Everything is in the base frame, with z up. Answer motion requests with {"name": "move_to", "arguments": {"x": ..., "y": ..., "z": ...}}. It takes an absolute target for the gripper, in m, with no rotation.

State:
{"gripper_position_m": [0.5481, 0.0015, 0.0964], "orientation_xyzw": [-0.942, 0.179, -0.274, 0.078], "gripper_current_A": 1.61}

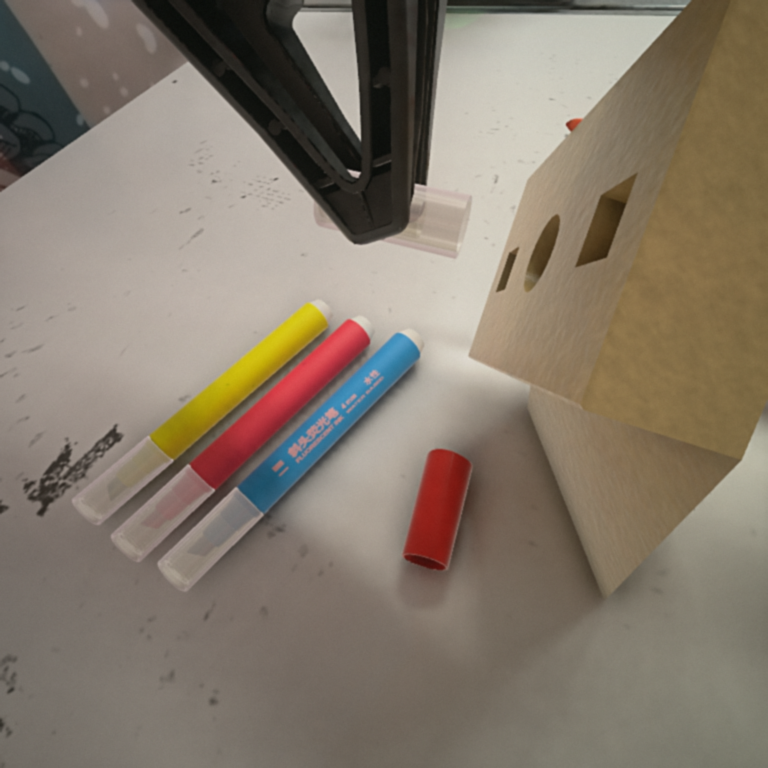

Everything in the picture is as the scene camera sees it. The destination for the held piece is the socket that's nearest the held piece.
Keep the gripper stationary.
{"name": "move_to", "arguments": {"x": 0.5481, "y": 0.0015, "z": 0.0964}}
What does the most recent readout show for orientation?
[-0.942, 0.179, -0.274, 0.078]
